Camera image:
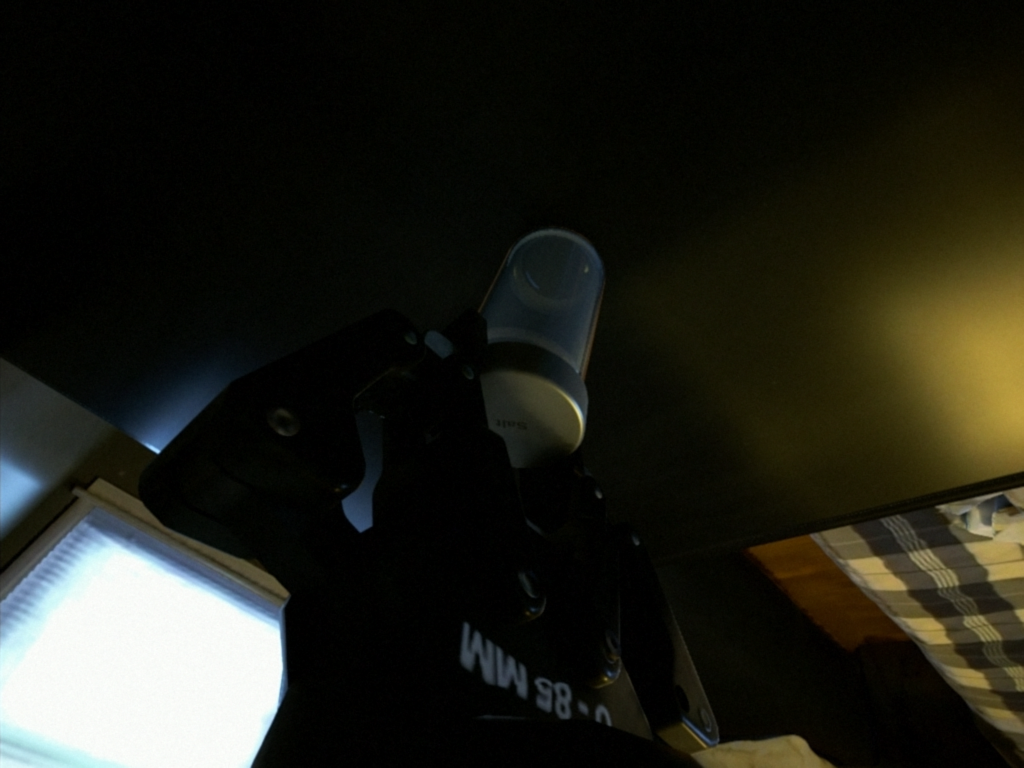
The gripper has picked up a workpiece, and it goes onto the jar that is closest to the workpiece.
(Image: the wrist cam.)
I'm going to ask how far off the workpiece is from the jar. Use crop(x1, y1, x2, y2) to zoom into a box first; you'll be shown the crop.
crop(410, 260, 670, 520)
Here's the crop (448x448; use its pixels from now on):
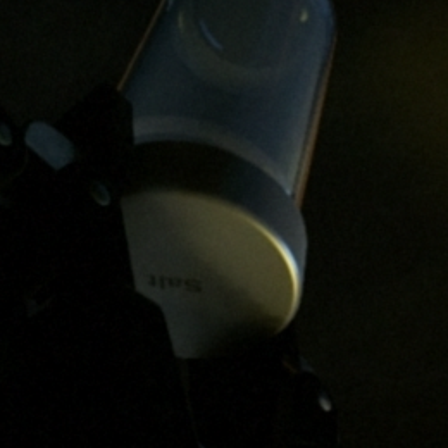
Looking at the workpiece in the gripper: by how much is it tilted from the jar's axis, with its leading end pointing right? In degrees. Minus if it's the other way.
-3
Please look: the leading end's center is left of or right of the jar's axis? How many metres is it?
0.0021 m right
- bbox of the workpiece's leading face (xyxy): [73, 138, 306, 310]
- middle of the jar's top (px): [182, 214]
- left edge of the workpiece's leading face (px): [74, 198]
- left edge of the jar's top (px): [78, 179]
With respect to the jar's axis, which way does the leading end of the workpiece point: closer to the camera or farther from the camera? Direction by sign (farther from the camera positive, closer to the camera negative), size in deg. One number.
1
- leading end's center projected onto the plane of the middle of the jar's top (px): [192, 218]
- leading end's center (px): [187, 232]
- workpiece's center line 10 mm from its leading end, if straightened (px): [175, 269]
